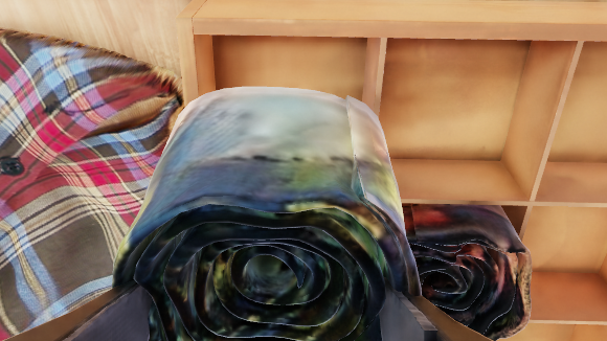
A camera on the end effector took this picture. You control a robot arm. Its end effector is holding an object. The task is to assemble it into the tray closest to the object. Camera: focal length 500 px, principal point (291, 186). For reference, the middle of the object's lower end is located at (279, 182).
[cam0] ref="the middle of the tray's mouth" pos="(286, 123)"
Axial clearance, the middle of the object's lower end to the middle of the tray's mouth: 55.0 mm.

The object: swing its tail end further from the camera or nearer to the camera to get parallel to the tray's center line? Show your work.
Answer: If it were straight, the object would be seen about 31° from end-on
It's seen about 37° from end-on
Its tail end leans 37 - 31 = 6° further from the camera, so its leading end points nearer to the camera
Final answer: nearer
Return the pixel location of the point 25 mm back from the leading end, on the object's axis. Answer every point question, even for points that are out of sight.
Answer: (275, 227)
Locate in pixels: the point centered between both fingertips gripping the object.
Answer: (269, 269)
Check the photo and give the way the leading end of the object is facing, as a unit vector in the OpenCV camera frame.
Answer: [0.03, -0.60, 0.80]
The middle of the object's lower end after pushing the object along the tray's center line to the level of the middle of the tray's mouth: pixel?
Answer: (284, 123)
